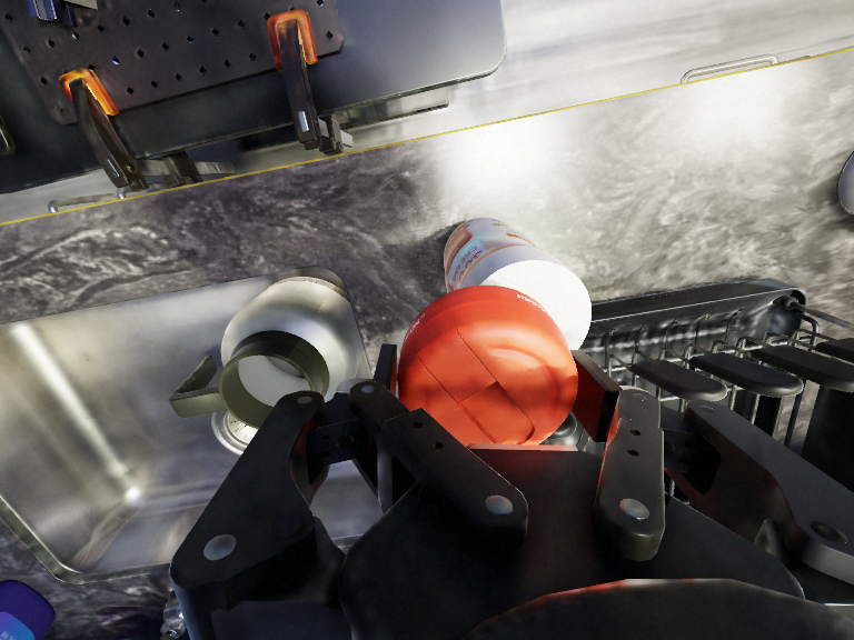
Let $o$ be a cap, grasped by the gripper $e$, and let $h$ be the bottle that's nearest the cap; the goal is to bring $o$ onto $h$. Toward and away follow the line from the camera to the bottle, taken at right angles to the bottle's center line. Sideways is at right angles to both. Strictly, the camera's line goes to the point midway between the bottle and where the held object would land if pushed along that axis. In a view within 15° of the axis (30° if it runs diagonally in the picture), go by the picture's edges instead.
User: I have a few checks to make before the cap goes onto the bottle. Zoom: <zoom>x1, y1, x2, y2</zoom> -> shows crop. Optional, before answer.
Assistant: <zoom>270, 150, 650, 530</zoom>
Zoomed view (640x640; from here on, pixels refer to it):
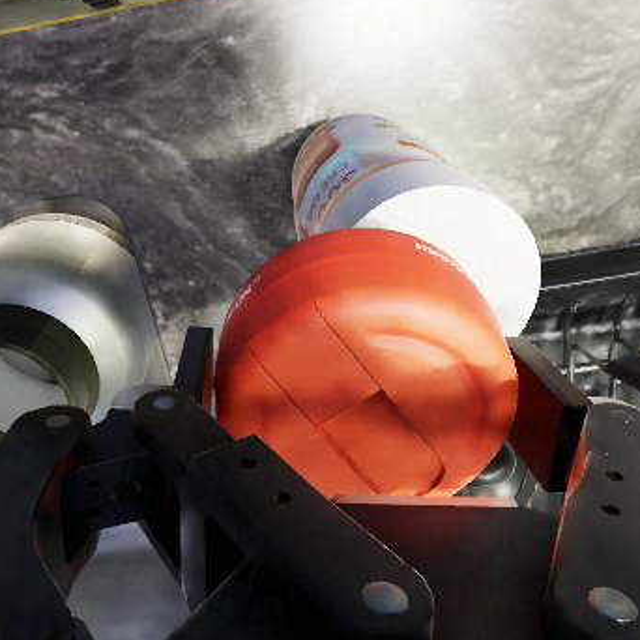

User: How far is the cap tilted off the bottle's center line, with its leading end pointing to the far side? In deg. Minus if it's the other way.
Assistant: -6

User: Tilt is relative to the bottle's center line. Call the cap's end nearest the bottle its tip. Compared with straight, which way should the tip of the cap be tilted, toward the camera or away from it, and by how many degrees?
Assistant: Away from the camera, 6°

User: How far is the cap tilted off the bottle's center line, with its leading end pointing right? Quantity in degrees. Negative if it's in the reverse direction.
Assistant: +3

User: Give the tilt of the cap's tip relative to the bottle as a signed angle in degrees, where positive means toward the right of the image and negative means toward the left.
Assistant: +3°

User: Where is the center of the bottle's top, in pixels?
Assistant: x=430, y=294

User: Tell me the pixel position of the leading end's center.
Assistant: x=350, y=349

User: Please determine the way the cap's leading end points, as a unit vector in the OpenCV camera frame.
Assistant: [-0.01, -0.49, 0.87]

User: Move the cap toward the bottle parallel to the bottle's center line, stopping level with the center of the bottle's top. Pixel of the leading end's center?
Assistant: x=341, y=319

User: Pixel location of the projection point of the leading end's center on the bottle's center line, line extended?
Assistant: x=448, y=323
